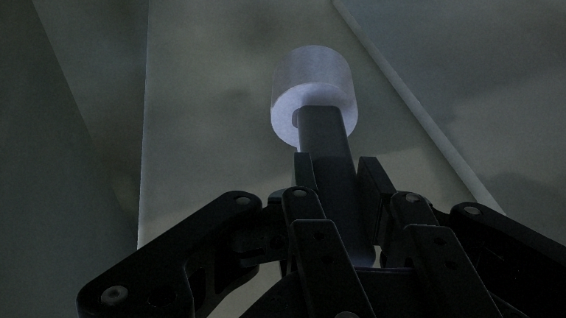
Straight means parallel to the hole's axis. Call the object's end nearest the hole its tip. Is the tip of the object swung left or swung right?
It's swung left.
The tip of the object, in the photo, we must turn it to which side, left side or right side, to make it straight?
right
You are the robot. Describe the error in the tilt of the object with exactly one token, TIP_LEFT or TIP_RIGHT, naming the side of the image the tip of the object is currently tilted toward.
TIP_LEFT
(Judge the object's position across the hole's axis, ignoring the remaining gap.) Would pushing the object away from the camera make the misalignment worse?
No
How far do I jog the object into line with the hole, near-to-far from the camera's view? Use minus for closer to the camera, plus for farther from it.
+11.7 mm
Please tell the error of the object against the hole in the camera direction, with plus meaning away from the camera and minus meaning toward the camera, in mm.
-11.7 mm
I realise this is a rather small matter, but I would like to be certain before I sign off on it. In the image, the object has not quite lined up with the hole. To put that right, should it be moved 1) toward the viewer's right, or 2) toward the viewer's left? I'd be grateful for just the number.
2
